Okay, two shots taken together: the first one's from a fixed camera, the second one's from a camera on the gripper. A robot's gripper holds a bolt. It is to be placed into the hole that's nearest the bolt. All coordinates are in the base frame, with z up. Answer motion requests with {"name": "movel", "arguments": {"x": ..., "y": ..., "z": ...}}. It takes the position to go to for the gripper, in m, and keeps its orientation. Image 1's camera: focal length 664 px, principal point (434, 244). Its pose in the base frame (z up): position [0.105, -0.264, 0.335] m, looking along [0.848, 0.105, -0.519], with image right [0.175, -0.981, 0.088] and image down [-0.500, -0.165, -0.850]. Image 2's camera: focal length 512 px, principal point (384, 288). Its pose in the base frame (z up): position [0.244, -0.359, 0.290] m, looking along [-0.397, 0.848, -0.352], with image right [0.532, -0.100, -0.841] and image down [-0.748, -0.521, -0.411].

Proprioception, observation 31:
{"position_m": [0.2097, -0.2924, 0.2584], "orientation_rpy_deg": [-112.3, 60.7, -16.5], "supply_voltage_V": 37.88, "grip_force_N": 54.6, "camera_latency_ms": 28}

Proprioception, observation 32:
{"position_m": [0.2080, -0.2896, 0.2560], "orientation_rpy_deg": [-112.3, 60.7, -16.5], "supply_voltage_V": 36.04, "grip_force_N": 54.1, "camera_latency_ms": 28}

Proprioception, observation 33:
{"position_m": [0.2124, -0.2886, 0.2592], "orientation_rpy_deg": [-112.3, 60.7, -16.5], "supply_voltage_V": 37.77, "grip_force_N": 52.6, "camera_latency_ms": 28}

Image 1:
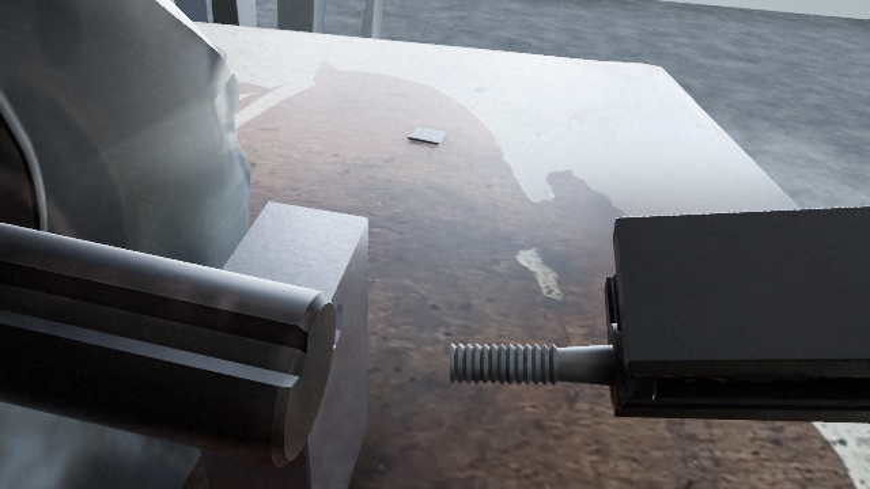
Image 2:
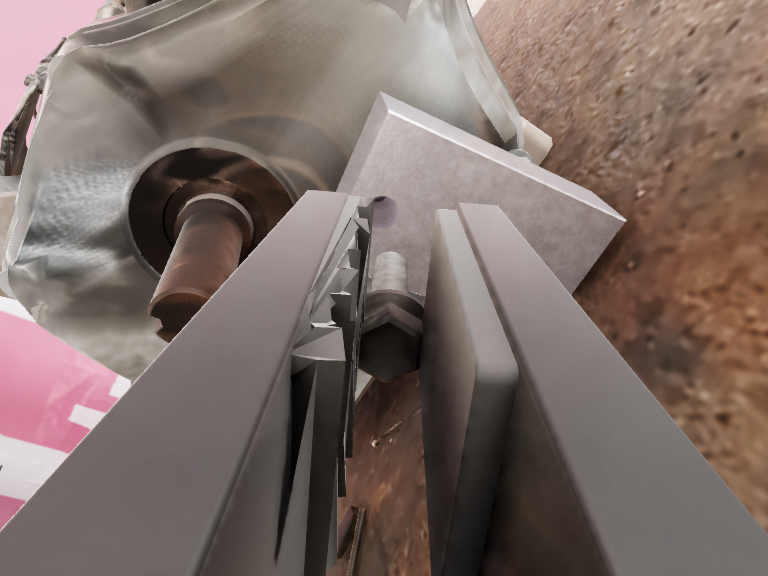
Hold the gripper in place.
{"name": "movel", "arguments": {"x": 0.2124, "y": -0.2886, "z": 0.2592}}
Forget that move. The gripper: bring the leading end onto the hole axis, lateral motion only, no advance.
{"name": "movel", "arguments": {"x": 0.2151, "y": -0.2886, "z": 0.2606}}
